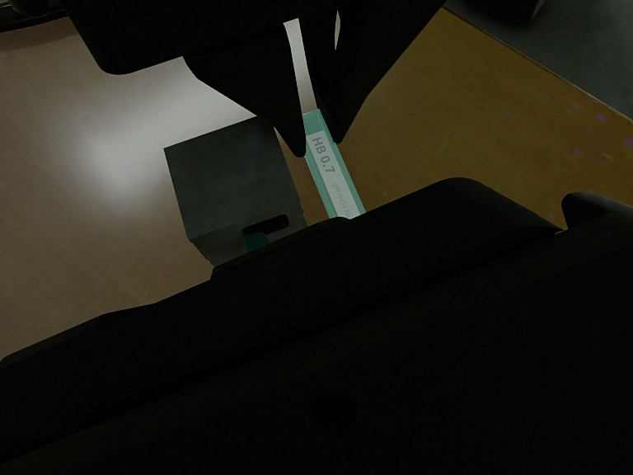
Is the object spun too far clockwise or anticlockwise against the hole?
clockwise

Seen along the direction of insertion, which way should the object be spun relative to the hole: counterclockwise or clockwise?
It should be spun counterclockwise.

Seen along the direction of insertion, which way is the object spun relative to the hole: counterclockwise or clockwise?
It's spun clockwise.

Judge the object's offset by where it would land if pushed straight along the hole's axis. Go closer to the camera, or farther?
Closer.

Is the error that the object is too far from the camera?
Yes

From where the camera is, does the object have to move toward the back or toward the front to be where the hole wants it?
front

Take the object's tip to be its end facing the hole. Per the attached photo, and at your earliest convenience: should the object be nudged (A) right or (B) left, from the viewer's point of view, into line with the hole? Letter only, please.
A

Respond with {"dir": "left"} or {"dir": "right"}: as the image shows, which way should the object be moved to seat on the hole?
{"dir": "right"}

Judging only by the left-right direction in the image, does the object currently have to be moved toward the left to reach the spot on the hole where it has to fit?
No
